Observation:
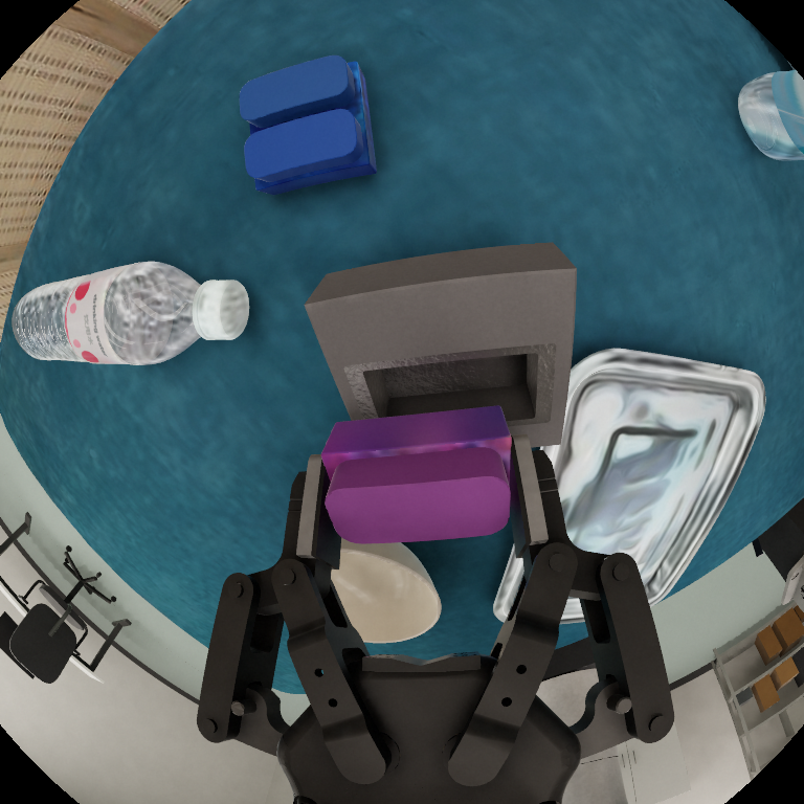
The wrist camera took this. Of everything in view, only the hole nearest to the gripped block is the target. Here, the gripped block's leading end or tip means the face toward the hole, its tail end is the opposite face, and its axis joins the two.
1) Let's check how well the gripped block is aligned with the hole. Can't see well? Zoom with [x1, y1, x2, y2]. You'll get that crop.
[280, 240, 670, 630]
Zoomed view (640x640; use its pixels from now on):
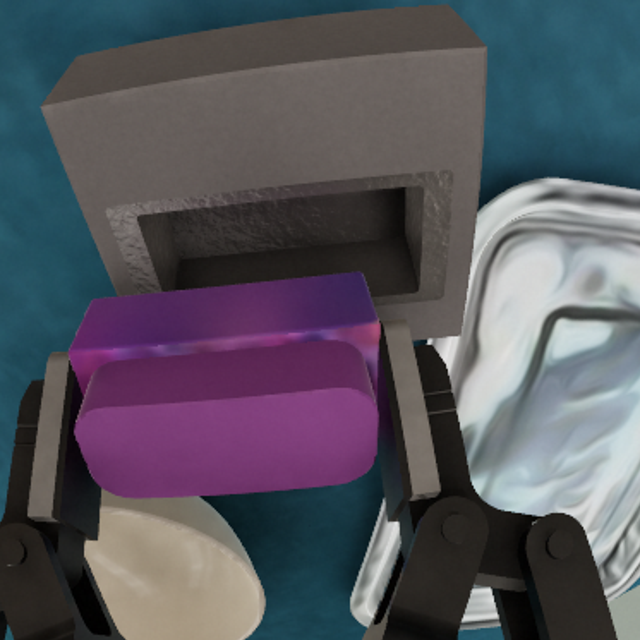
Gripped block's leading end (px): (232, 340)
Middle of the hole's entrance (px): (286, 256)
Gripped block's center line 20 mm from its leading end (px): (231, 396)
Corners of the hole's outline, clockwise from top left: (135, 215), (424, 184), (419, 293), (170, 314)
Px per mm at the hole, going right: 4.3
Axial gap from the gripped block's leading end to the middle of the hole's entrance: 13.4 mm
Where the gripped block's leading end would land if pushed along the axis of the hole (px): (235, 299)
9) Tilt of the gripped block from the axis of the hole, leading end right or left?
Left
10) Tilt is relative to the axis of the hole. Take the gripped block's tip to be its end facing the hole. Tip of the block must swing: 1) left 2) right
2
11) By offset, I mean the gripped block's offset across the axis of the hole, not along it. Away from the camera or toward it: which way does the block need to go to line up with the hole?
toward
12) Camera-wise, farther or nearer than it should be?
Farther
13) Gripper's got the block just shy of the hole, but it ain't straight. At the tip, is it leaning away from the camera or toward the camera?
Away
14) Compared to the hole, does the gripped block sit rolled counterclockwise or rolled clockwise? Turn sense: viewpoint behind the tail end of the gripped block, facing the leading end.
Clockwise
